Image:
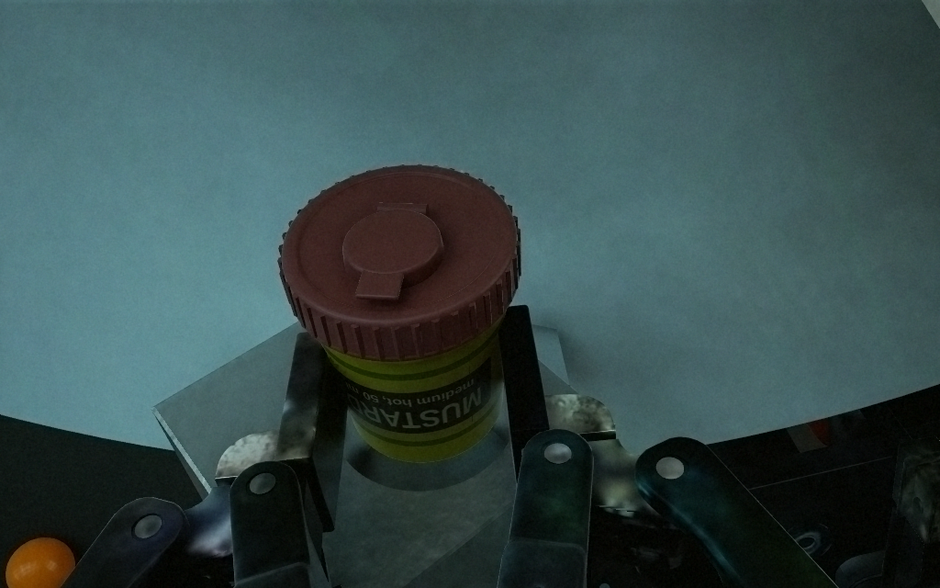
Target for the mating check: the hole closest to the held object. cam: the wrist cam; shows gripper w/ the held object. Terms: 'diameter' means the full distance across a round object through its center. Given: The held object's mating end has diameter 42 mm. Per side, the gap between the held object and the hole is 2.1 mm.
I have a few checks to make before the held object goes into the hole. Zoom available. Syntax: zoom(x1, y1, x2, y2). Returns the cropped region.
zoom(250, 88, 750, 588)
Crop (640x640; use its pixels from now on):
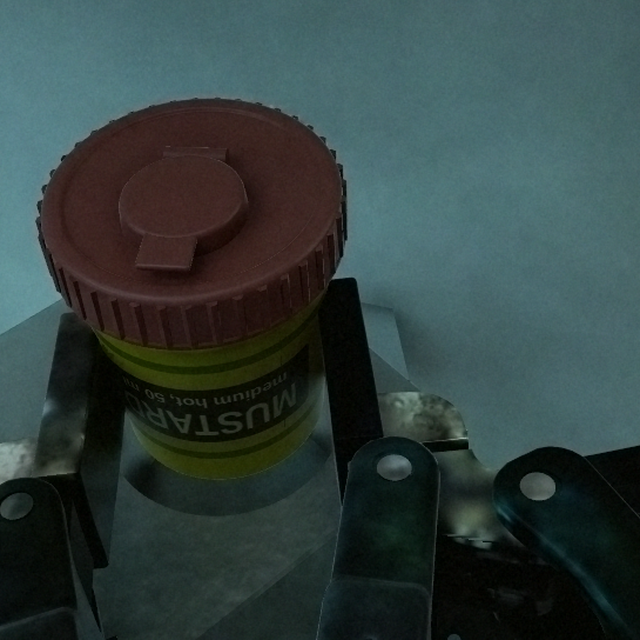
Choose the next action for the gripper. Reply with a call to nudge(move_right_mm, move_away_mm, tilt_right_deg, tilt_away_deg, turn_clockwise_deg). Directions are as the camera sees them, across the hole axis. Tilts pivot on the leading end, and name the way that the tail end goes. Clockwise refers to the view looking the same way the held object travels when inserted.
nudge(-1.0, -0.8, 1, 0, 0)
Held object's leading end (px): (227, 398)
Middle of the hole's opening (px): (223, 410)
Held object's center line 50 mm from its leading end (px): (194, 209)
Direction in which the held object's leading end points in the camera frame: [0.07, 0.69, 0.72]
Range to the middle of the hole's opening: 20.7 cm
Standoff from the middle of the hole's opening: 3 mm
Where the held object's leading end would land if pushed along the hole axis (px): (228, 406)
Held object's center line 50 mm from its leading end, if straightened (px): (197, 209)
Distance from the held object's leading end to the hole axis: 1 mm
